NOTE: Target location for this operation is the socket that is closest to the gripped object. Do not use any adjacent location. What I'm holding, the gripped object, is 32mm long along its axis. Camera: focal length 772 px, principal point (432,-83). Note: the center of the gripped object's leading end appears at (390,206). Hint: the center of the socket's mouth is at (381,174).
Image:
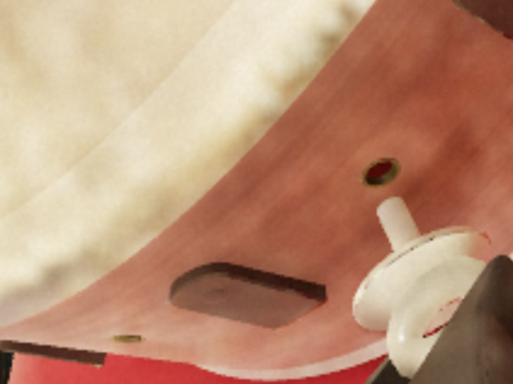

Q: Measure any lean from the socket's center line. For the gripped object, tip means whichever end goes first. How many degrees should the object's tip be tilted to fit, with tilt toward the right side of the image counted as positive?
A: 3°
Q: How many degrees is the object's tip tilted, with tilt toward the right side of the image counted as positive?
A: -3°
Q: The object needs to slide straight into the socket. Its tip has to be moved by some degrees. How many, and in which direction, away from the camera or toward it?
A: 5 degrees, away from the camera.
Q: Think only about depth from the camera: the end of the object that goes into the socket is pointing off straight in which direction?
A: Toward the camera
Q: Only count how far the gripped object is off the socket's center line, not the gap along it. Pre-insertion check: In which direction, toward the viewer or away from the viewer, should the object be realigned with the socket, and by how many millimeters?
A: Toward the viewer, 6.7 mm
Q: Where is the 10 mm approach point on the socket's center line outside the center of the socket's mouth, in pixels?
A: (398,216)
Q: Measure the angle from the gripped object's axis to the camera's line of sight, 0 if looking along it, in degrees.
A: 60°
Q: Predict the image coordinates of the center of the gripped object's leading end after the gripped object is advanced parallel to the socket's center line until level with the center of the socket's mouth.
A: (385,195)
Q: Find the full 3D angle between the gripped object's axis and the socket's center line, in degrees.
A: 6°
